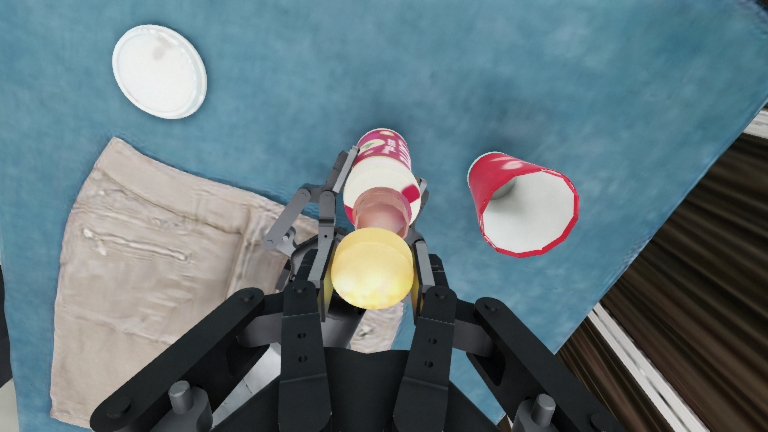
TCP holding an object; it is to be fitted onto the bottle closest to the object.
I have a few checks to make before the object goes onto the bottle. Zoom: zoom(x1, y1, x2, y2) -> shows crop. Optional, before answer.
zoom(270, 140, 420, 290)
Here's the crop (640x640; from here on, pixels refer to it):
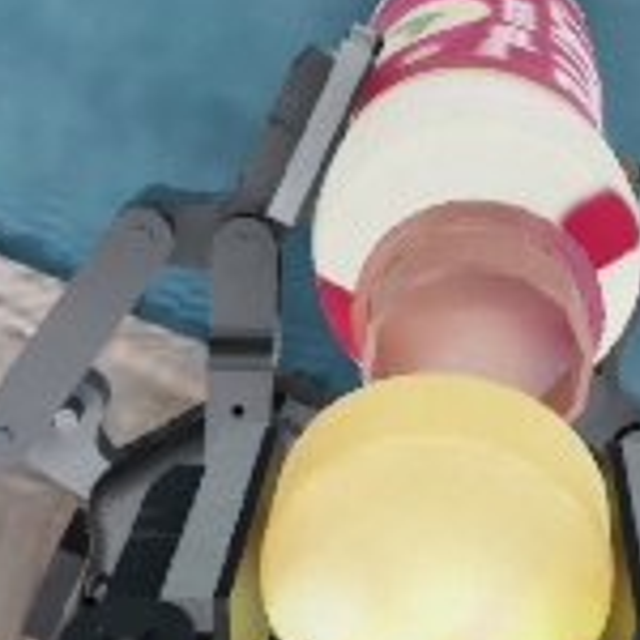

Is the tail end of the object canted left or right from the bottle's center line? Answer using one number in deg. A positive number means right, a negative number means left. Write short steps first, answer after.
Leading end at x=445, y=505
10 mm back along its center line: x=442, y=557
If it were straight, that would be at x=442, y=553
The difference has a component of 0.5 px left
At about 8.94 px/mm, that's 0.5 / 8.94 = 0.1 mm
Its tail end leans asin(0.1 / 10) = 1° that way, so its leading end points right
=> -1

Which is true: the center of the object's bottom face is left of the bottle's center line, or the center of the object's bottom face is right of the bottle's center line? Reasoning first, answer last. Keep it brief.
Leading end at x=445, y=505, bottle at x=477, y=369
Gap along the axis ≈ 39.2 mm
Pushed straight on, it lands at x=453, y=357
Its miss has a component of 24.2 px left
Scale that way ≈ 7.04 px/mm
Offset = 24.2 / 7.04 = 3.4 mm
=> left
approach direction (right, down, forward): [0.00, -0.43, 0.90]
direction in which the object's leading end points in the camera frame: [0.01, -0.47, 0.88]
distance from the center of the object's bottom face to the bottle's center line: 3.9 mm
